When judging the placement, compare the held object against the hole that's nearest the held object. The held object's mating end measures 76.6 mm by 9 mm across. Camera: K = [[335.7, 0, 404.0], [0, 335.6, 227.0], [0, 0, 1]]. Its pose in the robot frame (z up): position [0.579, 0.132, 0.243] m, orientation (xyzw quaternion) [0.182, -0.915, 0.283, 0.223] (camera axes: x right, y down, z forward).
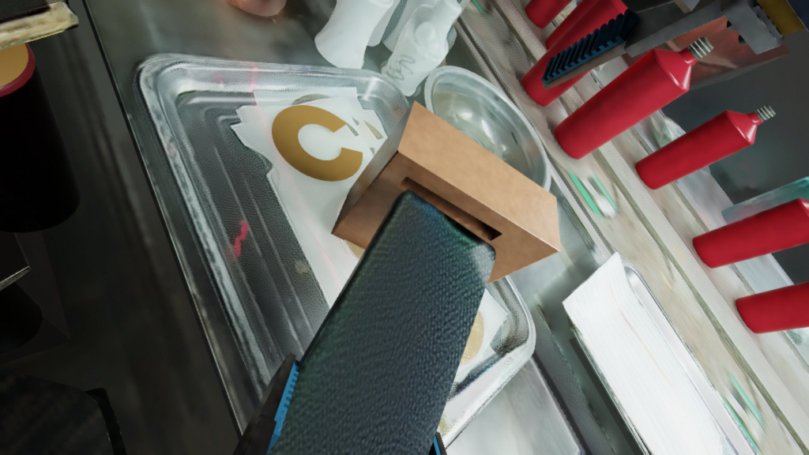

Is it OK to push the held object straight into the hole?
No. Swing the held object's back end 13° right and 8° to the near side, pivoting on its leading end. Twist it 3° clockwise, as seen from its back end. Then slide it straight in.

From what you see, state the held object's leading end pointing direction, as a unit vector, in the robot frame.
[-0.12, -0.97, 0.23]

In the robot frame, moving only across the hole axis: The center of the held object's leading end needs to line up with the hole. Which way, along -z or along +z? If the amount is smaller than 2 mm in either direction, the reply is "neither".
neither

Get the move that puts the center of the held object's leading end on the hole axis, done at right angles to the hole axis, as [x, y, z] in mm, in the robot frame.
[0.2, 0.0, -0.5]
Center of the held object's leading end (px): (450, 220)
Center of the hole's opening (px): (451, 210)
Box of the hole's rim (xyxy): [397, 176, 502, 240]
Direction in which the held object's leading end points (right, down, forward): [0.42, -0.79, 0.45]
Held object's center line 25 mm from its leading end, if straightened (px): (445, 252)
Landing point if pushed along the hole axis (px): (452, 210)
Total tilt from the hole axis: 15°
